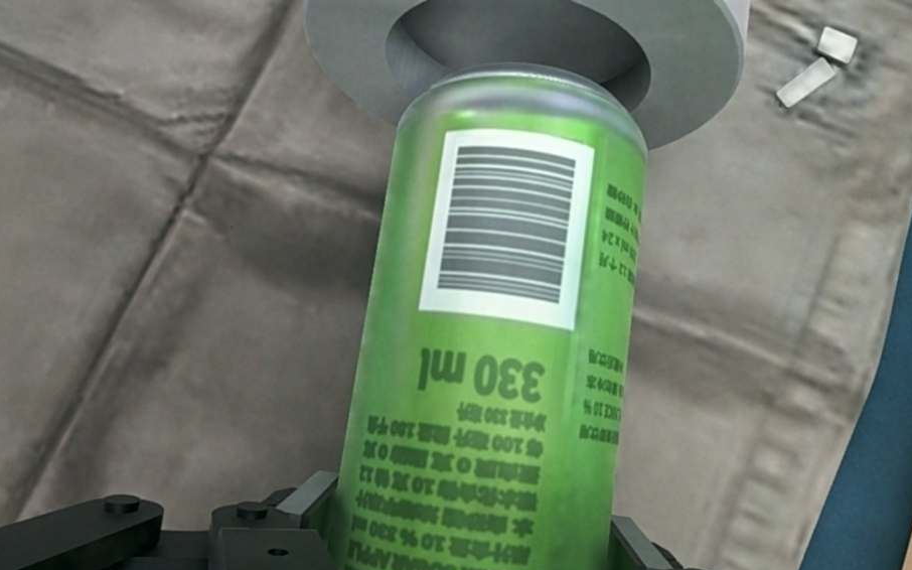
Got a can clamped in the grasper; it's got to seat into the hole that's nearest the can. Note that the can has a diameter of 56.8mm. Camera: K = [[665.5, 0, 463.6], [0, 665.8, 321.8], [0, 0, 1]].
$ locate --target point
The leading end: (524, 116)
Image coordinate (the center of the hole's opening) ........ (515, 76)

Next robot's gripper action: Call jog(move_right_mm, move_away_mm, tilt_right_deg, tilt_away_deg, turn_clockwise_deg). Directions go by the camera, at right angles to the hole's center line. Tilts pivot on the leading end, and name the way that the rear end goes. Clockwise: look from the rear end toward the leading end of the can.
jog(-3.5, -7.9, -1, 0, 0)

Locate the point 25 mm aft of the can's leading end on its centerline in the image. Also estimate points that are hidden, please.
(511, 219)

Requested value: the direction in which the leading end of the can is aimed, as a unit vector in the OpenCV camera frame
[0.14, -0.98, 0.16]

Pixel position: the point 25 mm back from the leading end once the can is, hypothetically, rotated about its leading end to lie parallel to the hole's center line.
(509, 219)

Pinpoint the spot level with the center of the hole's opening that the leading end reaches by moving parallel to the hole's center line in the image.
(527, 96)
